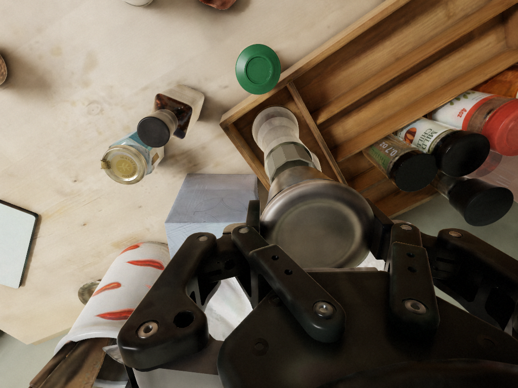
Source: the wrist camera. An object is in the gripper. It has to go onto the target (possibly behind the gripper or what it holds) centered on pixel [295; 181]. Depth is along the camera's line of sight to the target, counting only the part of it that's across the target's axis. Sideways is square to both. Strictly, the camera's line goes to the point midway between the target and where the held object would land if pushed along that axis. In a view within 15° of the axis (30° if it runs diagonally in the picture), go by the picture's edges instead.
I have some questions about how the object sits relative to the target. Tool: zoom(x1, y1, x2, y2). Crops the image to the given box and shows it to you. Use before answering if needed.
zoom(230, 120, 420, 310)
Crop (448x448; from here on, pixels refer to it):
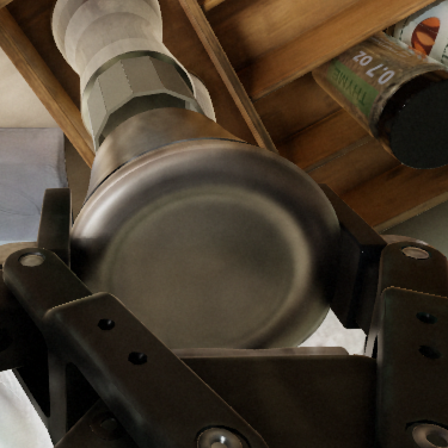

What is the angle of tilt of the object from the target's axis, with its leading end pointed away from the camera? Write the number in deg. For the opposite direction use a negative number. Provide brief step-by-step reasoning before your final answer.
If it were straight, the object would be seen about 32° from end-on
It's seen about 24° from end-on
Its back end leans 32 - 24 = 8° nearer to the camera, so its leading end points further from the camera
=> 8
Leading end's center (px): (165, 178)
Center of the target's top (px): (153, 144)
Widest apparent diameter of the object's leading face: 151 px
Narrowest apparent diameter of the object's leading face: 135 px
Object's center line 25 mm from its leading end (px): (178, 211)
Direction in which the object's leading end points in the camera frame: [0.00, -0.37, 0.93]
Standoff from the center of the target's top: 25.0 mm
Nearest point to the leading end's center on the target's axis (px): (166, 178)
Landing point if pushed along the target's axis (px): (152, 144)
